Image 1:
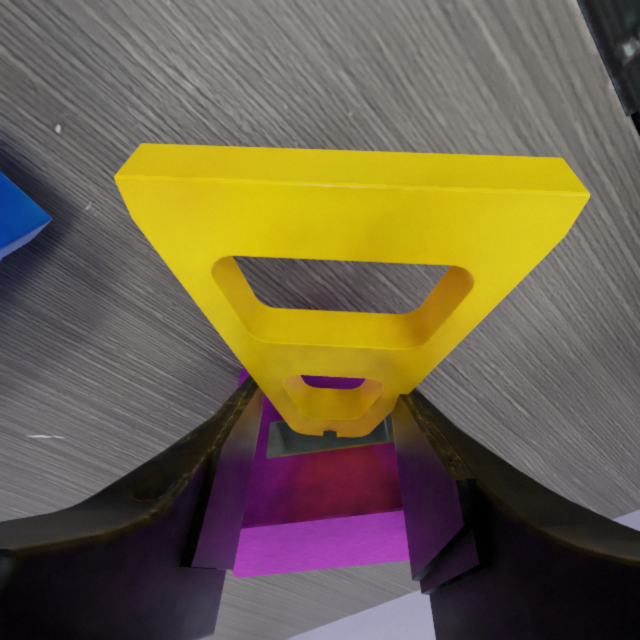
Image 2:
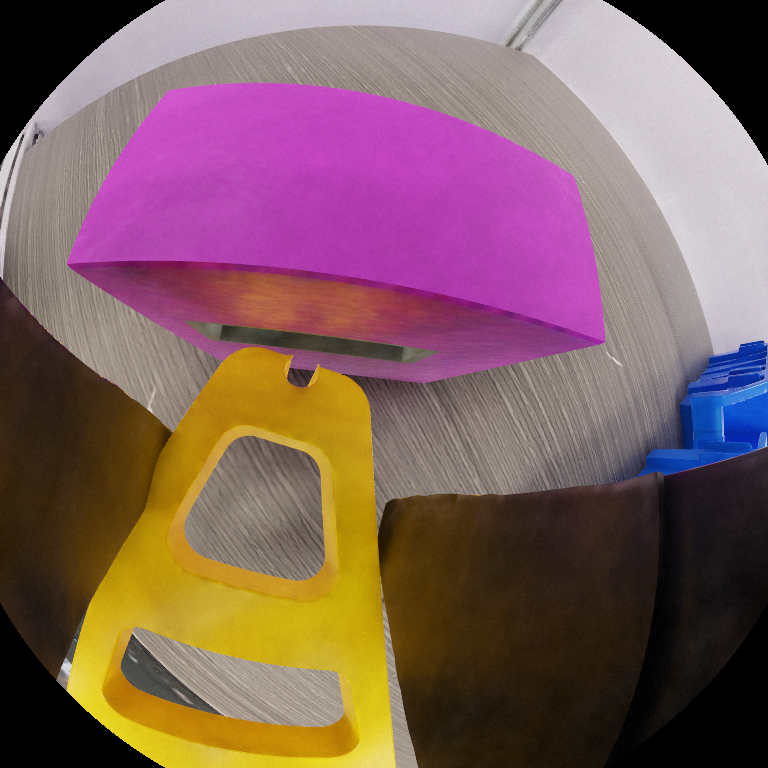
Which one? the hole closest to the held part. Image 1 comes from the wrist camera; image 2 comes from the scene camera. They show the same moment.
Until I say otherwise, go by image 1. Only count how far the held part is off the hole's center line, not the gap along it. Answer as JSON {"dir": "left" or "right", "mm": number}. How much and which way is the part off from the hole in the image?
{"dir": "right", "mm": 1.4}
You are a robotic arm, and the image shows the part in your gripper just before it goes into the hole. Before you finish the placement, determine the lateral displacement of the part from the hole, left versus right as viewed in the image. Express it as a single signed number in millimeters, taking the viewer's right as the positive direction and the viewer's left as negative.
+1.4 mm
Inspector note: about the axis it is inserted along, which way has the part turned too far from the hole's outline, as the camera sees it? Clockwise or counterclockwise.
clockwise
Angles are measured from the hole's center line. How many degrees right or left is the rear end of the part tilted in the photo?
8° right.
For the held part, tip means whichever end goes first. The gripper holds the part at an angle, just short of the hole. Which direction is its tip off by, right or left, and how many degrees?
Left, 8 degrees
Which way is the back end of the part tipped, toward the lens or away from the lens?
Toward the lens
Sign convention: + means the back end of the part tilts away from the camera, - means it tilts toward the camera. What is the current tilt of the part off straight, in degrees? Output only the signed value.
-17
